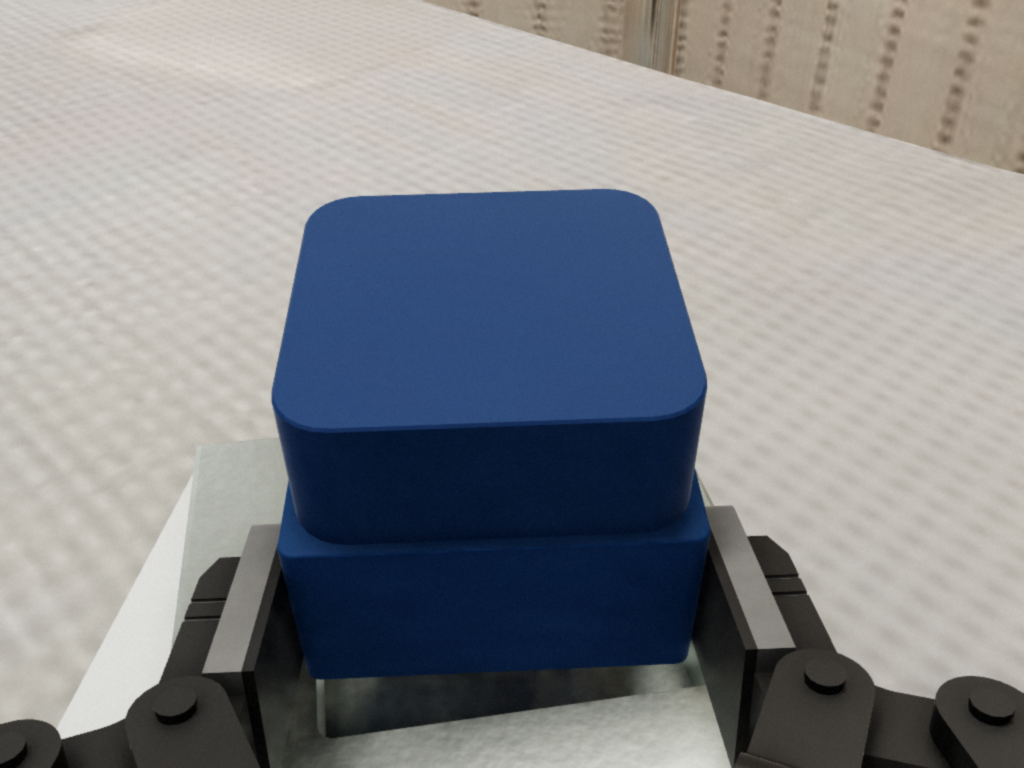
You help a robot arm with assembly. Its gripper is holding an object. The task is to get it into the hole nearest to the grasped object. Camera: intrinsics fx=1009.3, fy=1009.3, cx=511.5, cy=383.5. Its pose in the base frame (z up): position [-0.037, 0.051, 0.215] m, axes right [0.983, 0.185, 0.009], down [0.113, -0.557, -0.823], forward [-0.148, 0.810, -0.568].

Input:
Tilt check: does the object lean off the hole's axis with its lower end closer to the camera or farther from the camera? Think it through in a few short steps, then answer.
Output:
If it were straight, the object would be seen about 47° from end-on
It's seen about 41° from end-on
Its rear end leans 47 - 41 = 6° closer to the camera, so its lower end points farther from the camera
Final answer: farther

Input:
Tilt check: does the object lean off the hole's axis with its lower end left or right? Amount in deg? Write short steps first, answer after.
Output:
Lower end at [492, 525]
50 mm back along its center line: [486, 313]
If it were straight, that would be at [492, 294]
The difference has a component of 5.5 px left
At about 6.3 px/mm, that's 5.5 / 6.3 = 0.9 mm
Its rear end leans asin(0.9 / 50) = 1° that way, so its lower end points right
Final answer: 1 deg right

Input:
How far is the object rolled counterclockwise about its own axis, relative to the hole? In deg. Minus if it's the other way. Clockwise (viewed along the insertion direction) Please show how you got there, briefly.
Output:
Across its lower end, its midline runs from [323, 531] to [660, 518]
Matched to the hole, that would run from [322, 548] to [655, 502]
So it's rolled about 7° clockwise
Final answer: -7

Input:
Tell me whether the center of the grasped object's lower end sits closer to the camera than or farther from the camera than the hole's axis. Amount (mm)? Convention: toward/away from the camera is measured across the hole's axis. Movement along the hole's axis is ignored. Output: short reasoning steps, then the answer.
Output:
Lower end at [492, 525], hole at [495, 563]
Gap along the axis ≈ 7.3 mm
Pushed straight in, it lands at [493, 553]
Its miss has a component of 10.2 px farther from the camera
Scale that way ≈ 3.7 px/mm
Offset = 10.2 / 3.7 = 2.8 mm
Final answer: 2.8 mm farther

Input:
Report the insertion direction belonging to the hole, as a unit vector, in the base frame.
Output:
[0.00, 0.00, -1.00]

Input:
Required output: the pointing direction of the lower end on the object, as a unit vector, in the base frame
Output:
[0.00, 0.11, -0.99]

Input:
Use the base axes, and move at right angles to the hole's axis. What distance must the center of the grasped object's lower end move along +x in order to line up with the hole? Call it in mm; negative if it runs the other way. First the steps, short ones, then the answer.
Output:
Move right ≈ 0.4 mm, along [0.98, 0.20, 0.00]
Move farther from the camera ≈ -2.8 mm, along [-0.20, 0.98, 0.00]
x: 0.4 × 0.98 + -2.8 × -0.2 = 1.0 mm
Final answer: +1.0

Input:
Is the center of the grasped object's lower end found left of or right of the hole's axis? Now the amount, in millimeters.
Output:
0.4 mm left

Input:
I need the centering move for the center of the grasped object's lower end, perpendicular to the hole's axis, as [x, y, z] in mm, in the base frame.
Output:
[1.0, -2.6, 0.0]
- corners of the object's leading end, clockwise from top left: [337, 416], [637, 405], [690, 663], [305, 680]
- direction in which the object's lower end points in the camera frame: [0.01, 0.76, 0.66]
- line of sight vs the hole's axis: 45 deg
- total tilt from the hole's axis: 6 deg
